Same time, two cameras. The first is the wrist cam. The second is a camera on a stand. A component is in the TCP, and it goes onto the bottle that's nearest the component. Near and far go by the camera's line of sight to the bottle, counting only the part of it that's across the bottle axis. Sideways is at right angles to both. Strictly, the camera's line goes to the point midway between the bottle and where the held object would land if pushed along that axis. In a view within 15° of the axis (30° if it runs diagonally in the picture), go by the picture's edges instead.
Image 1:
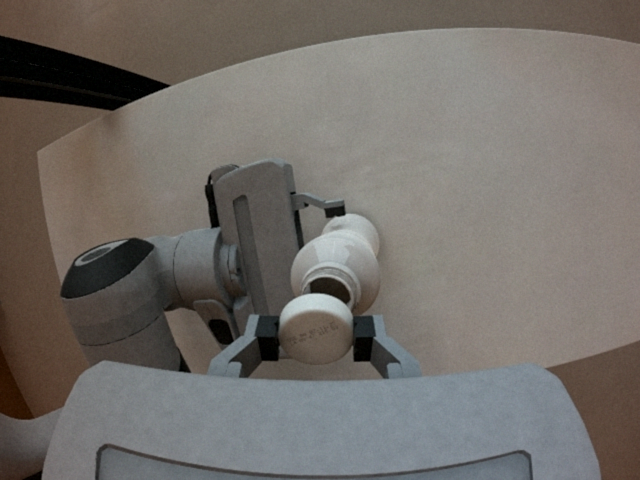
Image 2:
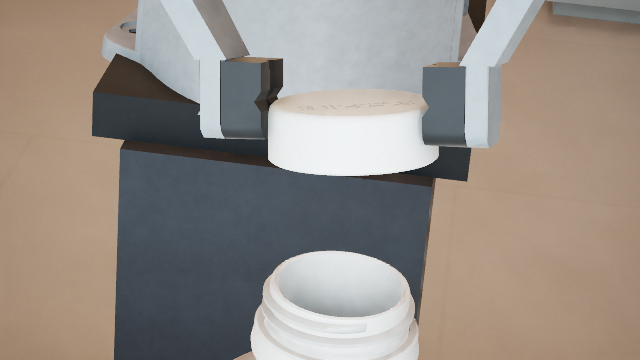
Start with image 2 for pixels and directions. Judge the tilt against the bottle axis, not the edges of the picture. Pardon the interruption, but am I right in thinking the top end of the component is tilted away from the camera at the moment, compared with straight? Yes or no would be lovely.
Yes
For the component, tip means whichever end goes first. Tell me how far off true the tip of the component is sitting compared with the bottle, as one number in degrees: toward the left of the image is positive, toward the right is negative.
-6°
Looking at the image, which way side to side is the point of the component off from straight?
Right
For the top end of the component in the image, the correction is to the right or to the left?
right
